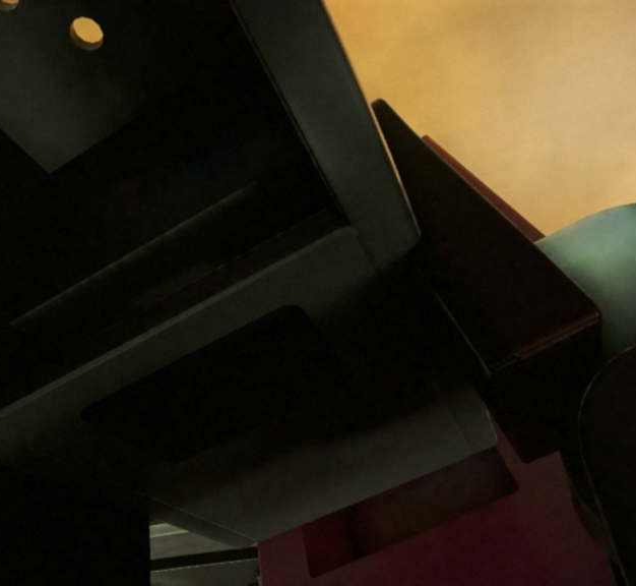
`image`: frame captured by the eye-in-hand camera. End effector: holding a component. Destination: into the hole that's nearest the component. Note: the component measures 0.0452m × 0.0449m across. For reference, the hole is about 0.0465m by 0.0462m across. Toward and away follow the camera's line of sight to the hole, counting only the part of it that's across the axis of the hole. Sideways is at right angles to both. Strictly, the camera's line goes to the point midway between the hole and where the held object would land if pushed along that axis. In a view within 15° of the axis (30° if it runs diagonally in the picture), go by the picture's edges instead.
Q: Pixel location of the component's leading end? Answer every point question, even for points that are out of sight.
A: (323, 381)

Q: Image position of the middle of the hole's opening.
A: (374, 438)

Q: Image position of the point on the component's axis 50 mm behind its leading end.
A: (153, 192)

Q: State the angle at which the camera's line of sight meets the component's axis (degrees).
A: 35°

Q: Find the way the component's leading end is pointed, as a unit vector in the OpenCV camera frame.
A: [0.45, 0.56, 0.70]

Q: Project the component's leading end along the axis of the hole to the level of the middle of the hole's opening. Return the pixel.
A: (389, 454)

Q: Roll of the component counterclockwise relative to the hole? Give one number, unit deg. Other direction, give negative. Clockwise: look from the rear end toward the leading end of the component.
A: -1

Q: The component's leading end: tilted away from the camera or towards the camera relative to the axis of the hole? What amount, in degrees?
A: away, 9°

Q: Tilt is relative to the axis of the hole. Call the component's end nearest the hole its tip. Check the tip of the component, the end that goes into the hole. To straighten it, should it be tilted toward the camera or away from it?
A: Toward the camera

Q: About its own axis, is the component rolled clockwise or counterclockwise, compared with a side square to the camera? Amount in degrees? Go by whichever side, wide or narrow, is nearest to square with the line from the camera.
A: clockwise, 21°

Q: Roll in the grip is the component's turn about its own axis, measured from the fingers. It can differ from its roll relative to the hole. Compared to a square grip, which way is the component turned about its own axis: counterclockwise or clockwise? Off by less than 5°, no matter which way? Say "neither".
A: neither

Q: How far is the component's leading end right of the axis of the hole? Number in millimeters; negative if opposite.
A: 0

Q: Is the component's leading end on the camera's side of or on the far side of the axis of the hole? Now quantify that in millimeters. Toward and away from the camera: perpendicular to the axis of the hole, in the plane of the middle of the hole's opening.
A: camera's side, 6 mm
